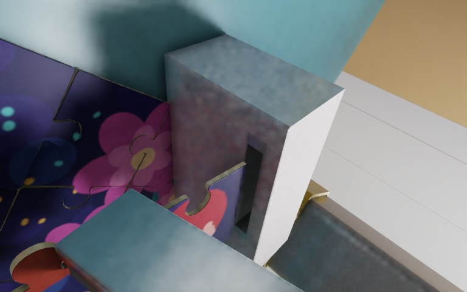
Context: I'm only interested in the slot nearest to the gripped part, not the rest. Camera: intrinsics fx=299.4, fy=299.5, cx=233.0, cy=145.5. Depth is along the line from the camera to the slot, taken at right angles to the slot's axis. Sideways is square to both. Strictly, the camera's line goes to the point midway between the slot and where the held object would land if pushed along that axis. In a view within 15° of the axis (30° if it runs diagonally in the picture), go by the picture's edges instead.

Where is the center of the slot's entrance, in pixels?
(246, 194)
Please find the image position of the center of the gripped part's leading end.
(237, 202)
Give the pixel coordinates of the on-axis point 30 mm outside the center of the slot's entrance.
(190, 240)
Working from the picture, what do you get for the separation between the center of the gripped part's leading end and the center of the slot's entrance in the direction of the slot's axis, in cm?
0.36 cm
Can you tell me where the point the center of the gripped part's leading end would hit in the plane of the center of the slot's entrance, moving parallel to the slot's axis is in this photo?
(243, 197)
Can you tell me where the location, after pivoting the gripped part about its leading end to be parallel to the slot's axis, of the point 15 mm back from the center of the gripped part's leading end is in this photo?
(210, 223)
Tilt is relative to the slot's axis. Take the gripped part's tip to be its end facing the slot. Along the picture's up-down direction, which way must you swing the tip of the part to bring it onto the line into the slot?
Upward
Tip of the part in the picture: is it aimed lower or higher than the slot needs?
lower
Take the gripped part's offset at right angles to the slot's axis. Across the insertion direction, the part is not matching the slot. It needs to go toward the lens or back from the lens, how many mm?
Toward the lens, 3.6 mm.
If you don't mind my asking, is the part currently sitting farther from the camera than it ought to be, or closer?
farther
